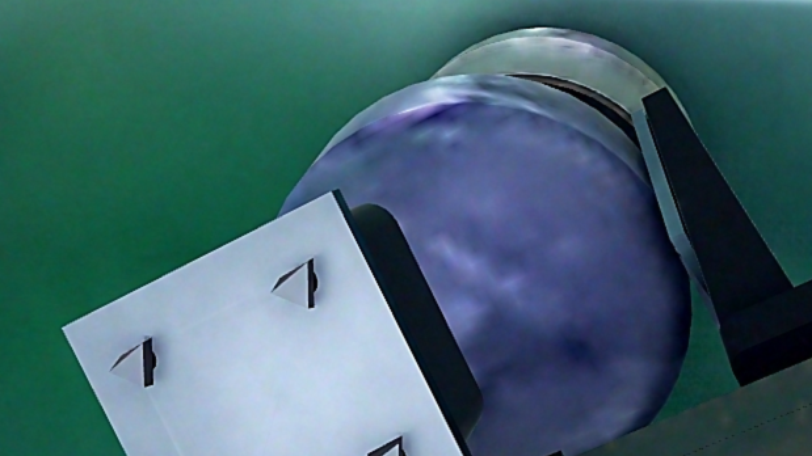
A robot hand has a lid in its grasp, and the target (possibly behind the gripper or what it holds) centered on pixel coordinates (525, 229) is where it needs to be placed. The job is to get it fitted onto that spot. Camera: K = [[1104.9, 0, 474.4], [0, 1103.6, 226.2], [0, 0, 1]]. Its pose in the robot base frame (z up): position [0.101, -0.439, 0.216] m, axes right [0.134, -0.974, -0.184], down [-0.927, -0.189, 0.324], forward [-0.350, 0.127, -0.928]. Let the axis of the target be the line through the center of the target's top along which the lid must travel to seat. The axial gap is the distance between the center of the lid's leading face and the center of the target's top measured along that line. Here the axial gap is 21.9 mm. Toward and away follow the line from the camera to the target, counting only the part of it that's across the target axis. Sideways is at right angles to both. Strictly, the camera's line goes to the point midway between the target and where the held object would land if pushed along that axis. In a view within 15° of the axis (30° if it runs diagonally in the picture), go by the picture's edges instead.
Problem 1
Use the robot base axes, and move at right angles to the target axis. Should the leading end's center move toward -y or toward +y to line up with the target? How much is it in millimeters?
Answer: -y, 4.0 mm

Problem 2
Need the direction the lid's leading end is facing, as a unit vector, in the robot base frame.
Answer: [0.00, 0.10, -0.99]

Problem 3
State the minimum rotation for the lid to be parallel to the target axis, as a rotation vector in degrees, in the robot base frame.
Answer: [-6, 0, 0]

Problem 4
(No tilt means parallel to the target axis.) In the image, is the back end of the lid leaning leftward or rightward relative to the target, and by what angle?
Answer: Rightward, 5.7°

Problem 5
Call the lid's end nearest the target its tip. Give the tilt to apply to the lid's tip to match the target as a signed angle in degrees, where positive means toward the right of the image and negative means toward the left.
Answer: +5.7°

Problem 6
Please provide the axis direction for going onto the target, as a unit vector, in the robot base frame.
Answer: [0.00, 0.00, -1.00]
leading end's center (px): (482, 266)
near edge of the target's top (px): (595, 81)
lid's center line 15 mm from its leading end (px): (474, 304)
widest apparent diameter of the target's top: 330 px
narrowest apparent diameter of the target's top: 305 px
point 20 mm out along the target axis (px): (508, 269)
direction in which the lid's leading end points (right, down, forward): [0.08, -0.34, 0.94]
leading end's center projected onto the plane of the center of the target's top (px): (504, 222)
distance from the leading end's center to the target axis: 4.1 mm
